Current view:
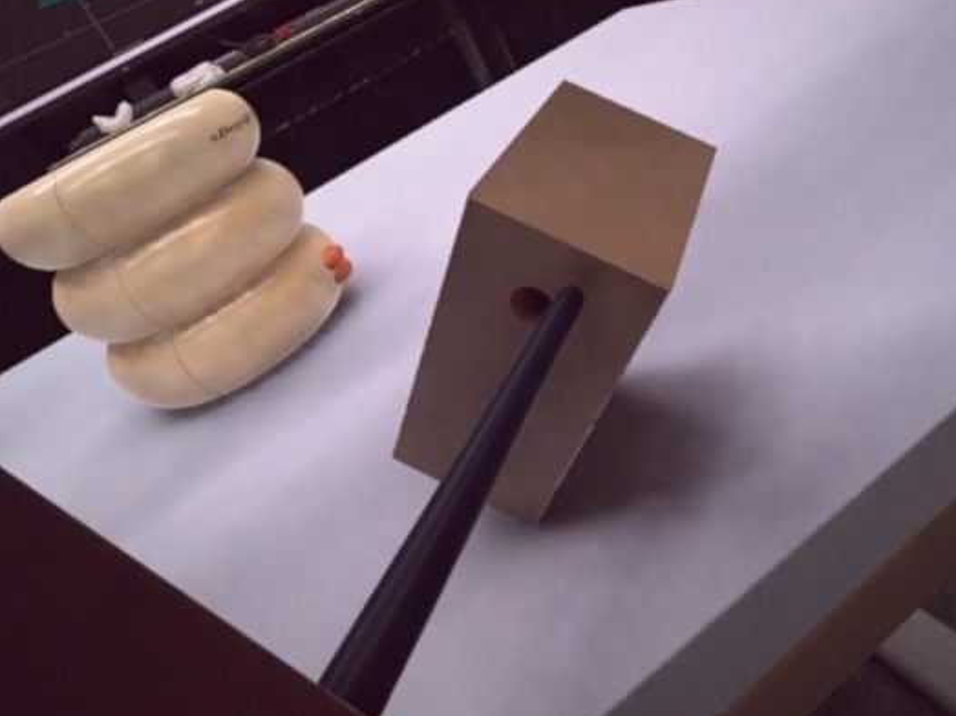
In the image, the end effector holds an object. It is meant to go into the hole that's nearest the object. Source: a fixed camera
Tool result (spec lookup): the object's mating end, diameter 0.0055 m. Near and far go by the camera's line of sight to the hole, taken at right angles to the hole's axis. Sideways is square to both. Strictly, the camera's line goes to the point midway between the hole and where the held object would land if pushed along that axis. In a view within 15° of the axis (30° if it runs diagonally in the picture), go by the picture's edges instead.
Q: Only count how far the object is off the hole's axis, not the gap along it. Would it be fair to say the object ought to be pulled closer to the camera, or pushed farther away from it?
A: pushed

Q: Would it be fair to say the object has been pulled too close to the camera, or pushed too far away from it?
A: pulled

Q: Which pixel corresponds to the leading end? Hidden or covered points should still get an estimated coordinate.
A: (574, 291)

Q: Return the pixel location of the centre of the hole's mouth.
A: (531, 305)

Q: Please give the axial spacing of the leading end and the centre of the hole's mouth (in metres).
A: 0.0008

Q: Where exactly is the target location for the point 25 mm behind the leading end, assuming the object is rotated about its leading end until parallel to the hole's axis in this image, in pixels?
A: (519, 402)

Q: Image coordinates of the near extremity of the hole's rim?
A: (539, 289)

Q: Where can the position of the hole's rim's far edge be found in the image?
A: (523, 320)

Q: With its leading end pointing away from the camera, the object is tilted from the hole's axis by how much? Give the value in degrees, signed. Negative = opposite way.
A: -5

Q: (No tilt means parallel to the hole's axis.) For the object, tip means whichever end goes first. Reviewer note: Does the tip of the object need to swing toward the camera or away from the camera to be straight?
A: The tip needs to swing 5° away from the camera.

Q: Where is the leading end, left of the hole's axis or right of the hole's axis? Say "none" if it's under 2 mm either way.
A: right

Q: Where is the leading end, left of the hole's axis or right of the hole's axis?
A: right

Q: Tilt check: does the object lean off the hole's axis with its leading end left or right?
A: right

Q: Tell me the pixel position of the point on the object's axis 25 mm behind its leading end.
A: (509, 408)

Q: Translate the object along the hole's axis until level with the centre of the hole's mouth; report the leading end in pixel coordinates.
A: (576, 288)
